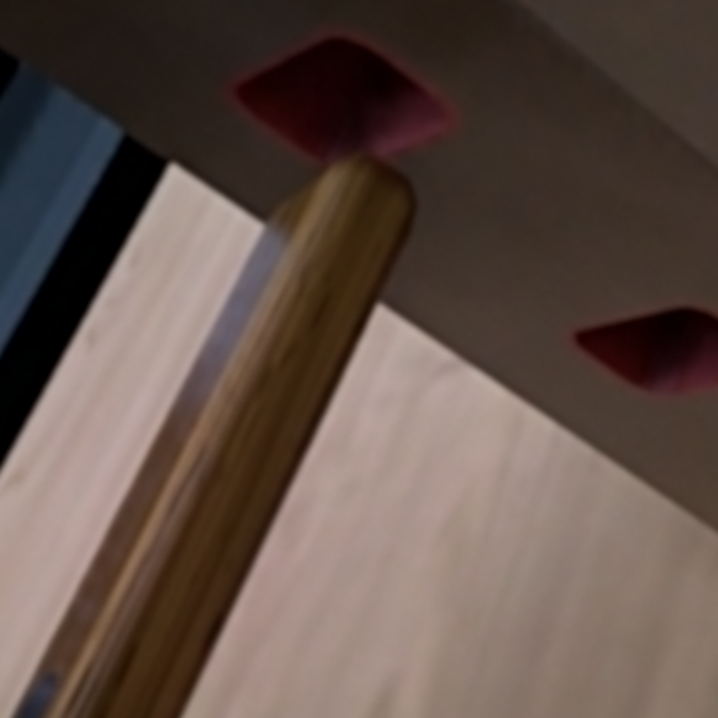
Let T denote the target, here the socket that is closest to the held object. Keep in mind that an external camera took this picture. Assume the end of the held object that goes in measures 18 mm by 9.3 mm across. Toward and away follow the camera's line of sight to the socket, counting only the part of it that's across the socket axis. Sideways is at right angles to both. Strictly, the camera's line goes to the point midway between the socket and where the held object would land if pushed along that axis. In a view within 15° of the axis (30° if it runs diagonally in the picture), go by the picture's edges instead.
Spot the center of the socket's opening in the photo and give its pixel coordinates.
(340, 106)

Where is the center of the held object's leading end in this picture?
(358, 184)

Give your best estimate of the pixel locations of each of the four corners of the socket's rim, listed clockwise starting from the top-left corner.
(221, 92), (345, 28), (466, 121), (336, 174)

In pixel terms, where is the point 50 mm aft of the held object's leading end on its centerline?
(114, 672)

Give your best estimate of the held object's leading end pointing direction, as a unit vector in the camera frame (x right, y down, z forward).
[0.28, -0.78, 0.56]

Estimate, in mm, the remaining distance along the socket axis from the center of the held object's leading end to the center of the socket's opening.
6.1 mm

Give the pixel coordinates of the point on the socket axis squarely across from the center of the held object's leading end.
(314, 157)

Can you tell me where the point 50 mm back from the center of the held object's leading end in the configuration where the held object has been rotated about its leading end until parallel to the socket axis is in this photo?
(116, 685)

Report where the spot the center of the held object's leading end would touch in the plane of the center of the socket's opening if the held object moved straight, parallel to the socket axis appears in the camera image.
(383, 133)

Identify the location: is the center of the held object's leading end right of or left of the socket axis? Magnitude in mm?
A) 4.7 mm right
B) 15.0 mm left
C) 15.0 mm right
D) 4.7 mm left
A

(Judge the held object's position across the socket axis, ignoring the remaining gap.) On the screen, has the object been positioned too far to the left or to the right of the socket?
It has been positioned too far to the right.

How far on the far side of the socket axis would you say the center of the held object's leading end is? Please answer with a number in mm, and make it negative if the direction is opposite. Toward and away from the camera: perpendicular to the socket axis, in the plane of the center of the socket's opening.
1.1

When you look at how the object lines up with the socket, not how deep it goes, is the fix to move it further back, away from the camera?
No

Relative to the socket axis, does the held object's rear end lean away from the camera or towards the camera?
Towards

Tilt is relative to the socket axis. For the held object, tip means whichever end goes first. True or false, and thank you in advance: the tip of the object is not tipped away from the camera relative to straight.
False

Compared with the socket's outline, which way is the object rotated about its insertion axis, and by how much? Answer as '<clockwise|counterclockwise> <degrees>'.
counterclockwise 6.9

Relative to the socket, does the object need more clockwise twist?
Yes.

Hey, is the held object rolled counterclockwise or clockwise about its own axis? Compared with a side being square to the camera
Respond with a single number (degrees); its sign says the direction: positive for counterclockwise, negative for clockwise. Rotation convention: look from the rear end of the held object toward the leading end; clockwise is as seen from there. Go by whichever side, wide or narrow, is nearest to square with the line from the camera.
-15.2
